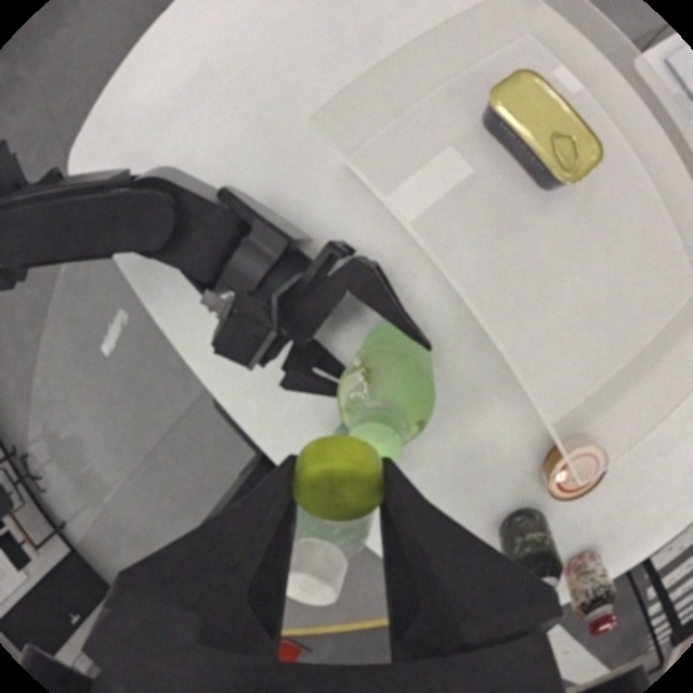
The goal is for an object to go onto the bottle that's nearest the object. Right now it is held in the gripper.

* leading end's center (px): (339, 467)
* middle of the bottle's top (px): (374, 446)
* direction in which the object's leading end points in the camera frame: [0.02, -0.38, 0.92]

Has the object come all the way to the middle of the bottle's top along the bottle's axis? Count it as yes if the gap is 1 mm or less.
no
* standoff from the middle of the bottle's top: 35.8 mm
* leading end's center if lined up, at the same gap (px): (361, 498)
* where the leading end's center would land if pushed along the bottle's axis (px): (357, 419)
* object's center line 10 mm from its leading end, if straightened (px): (332, 486)

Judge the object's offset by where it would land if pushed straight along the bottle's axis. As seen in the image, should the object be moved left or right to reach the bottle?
Right

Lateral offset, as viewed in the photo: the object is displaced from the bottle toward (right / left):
Left

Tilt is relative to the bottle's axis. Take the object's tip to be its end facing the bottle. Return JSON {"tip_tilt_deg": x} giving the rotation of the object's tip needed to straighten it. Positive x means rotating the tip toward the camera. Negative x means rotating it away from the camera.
{"tip_tilt_deg": -3.8}

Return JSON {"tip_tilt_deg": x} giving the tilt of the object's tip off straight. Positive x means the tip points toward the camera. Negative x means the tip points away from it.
{"tip_tilt_deg": 3.8}

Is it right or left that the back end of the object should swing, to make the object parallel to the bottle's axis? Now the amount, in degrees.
left, 12.2°

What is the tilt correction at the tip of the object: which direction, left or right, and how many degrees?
Right, 12.2°

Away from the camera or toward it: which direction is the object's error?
Toward the camera.

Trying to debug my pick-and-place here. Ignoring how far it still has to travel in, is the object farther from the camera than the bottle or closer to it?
Closer
